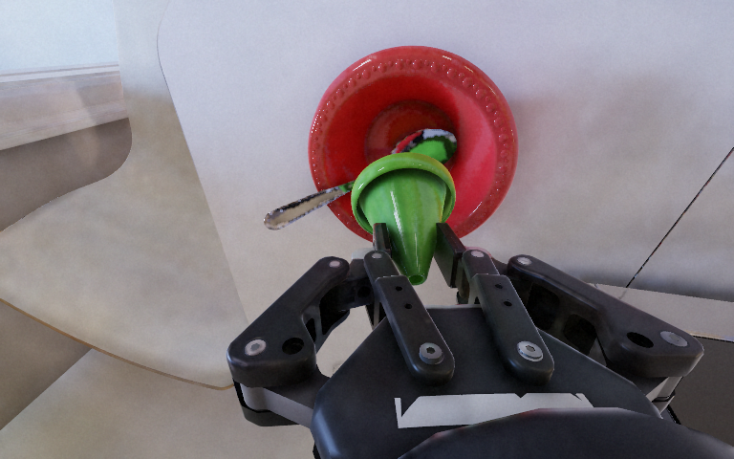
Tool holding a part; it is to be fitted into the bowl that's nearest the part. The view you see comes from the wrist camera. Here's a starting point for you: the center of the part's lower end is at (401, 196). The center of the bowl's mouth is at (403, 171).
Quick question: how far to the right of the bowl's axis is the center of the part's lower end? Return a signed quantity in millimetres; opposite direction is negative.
3

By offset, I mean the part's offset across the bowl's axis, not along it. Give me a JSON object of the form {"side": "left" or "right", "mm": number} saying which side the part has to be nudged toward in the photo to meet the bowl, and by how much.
{"side": "left", "mm": 3}

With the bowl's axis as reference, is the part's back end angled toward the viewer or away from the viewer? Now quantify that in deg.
Away, 10 deg

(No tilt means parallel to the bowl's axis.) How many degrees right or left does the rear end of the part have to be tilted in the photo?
15° left.

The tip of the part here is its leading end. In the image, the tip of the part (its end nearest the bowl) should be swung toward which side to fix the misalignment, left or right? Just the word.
right

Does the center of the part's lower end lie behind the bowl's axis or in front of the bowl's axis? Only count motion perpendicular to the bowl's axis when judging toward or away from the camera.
Behind
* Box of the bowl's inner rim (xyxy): [316, 64, 504, 245]
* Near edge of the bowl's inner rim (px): (430, 66)
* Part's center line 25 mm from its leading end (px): (406, 221)
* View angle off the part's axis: 40 deg
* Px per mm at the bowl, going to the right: 1.4
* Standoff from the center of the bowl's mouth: 18 mm
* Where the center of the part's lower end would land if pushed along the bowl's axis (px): (404, 185)
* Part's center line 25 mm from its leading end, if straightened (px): (397, 214)
